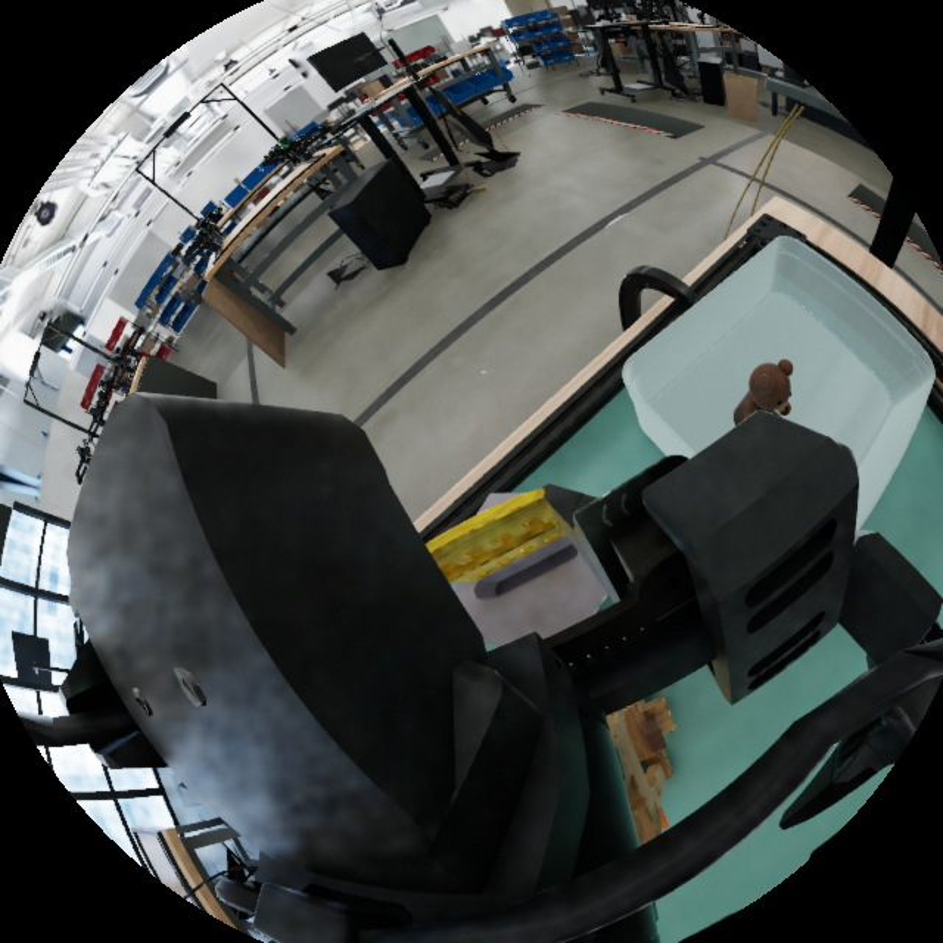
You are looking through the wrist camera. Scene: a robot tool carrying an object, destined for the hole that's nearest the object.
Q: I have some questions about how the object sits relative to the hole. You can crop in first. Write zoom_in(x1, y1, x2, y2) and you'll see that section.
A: zoom_in(400, 450, 630, 680)
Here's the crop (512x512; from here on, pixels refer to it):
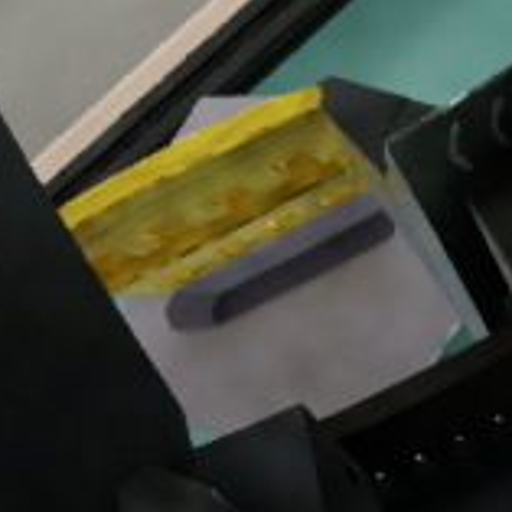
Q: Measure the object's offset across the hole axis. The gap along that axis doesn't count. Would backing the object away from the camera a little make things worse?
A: Yes
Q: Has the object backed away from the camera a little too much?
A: Yes
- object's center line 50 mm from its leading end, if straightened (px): x=206, y=212
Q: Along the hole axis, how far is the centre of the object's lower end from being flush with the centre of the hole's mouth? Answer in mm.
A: Can't tell exactly from this far: about 0 to 18 mm. A closer look would settle it.
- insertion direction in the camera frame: [0.41, 0.31, 0.86]
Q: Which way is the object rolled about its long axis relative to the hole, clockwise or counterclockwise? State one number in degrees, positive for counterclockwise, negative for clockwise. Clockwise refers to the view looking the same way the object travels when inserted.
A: 0
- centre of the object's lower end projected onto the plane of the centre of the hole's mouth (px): x=274, y=234
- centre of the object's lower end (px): x=270, y=233
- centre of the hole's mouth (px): x=279, y=266
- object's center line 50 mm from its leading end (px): x=211, y=211
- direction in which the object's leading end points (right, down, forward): [0.39, 0.31, 0.87]
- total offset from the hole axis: 9 mm
